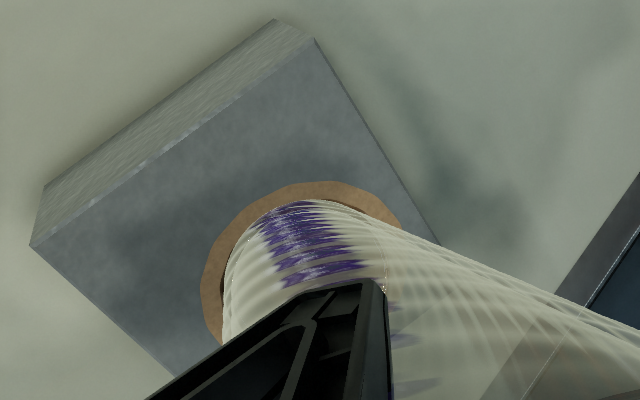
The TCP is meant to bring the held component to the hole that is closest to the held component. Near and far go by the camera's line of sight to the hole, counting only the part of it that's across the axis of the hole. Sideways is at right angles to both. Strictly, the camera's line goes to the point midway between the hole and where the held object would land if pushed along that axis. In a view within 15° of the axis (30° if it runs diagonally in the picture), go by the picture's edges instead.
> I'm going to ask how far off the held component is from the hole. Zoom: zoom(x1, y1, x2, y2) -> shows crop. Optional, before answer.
zoom(140, 30, 510, 400)
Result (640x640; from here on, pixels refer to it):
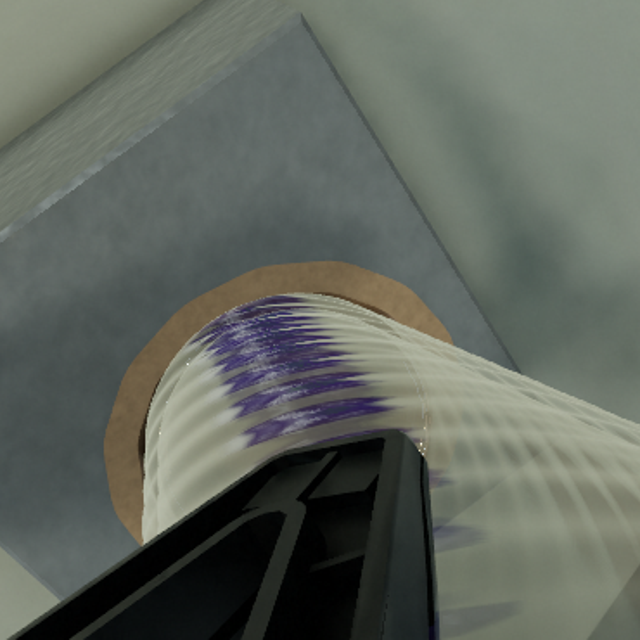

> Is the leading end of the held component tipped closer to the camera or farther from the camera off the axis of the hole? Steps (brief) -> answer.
If it were straight, the held component would be seen about 35° from end-on
It's seen about 23° from end-on
Its rear end leans 35 - 23 = 12° closer to the camera, so its leading end points farther from the camera
So: farther

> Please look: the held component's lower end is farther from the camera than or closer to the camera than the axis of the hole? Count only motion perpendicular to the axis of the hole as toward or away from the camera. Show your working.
Leading end at [291, 434], hole at [293, 436]
Gap along the axis ≈ 5.6 mm
Pushed straight in, it lands at [283, 420]
Its miss has a component of 18.4 px closer to the camera
Scale that way ≈ 4.1 px/mm
Offset = 18.4 / 4.1 = 4.5 mm
So: closer
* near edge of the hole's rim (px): [222, 317]
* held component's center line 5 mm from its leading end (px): [297, 443]
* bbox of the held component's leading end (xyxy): [144, 291, 429, 568]
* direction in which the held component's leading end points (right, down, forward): [-0.23, -0.20, 0.95]
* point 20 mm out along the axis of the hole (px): [325, 489]
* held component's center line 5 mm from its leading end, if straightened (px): [299, 447]
